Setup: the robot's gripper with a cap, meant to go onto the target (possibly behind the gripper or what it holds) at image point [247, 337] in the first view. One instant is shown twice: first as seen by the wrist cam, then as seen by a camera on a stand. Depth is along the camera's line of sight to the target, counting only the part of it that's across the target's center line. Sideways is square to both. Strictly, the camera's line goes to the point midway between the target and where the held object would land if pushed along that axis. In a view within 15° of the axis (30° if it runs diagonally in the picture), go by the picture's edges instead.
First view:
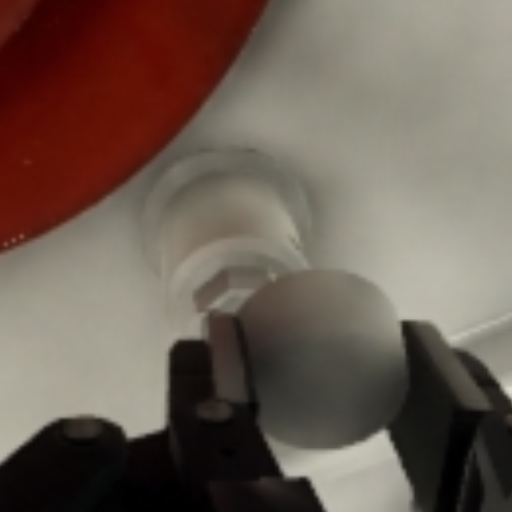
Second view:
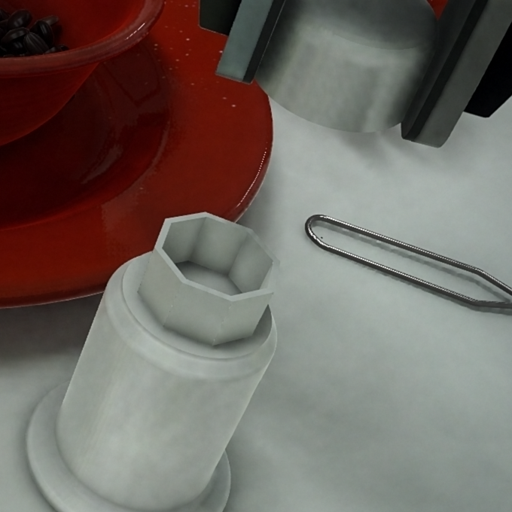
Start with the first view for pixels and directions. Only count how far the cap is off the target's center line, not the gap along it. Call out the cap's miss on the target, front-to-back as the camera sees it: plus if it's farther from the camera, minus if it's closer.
-16 mm

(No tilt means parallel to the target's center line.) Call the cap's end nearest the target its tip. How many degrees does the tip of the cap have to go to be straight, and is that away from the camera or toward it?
6°, away from the camera

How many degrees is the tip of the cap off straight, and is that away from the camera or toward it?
6°, toward the camera

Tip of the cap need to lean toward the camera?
No

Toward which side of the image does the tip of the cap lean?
Right

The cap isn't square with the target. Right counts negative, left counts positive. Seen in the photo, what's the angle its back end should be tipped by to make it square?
-4°

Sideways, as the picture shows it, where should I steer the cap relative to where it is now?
Further left

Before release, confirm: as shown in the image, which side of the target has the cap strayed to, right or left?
Right
